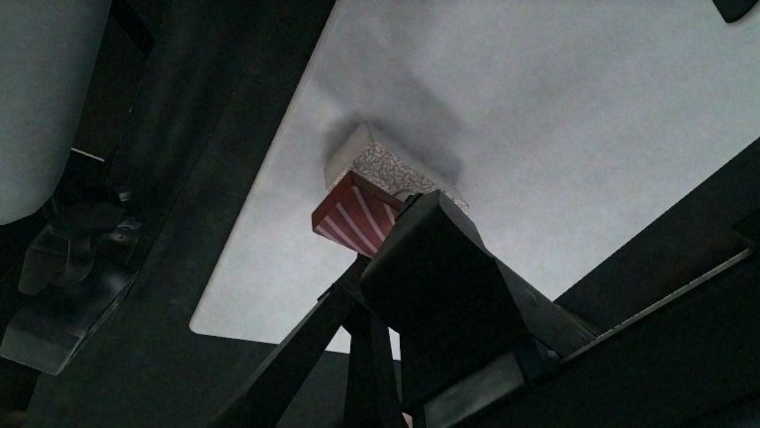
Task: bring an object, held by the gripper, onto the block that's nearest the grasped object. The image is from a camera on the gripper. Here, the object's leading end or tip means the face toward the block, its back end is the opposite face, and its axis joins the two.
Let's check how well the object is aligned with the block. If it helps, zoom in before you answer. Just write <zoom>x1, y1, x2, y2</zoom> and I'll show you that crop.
<zoom>230, 80, 510, 360</zoom>
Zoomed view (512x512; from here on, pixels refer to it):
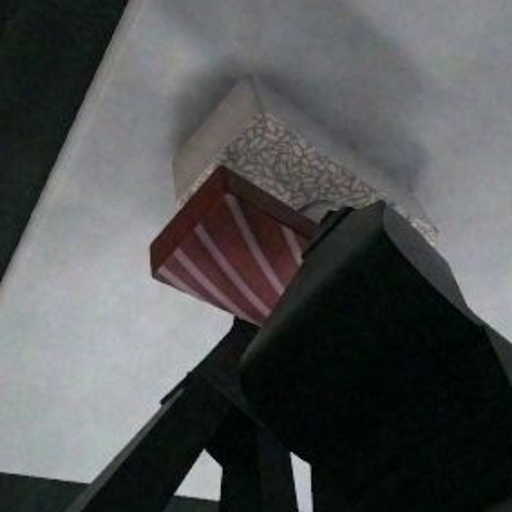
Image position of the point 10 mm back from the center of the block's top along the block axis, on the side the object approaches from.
[328, 250]
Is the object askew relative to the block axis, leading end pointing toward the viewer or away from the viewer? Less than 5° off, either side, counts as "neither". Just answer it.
neither
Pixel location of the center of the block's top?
[318, 226]
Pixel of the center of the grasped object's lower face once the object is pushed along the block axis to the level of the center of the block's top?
[291, 213]
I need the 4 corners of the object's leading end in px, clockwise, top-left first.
[220, 161], [449, 304], [380, 359], [145, 246]
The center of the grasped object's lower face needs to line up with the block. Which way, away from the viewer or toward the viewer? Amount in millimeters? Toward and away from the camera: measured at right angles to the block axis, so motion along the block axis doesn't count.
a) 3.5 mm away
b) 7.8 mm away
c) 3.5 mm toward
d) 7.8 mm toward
b
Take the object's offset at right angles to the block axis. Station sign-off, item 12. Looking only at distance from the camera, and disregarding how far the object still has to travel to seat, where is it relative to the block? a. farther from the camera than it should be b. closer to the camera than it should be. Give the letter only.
b
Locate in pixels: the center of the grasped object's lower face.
[314, 278]
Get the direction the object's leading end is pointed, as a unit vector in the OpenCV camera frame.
[-0.21, -0.64, 0.74]
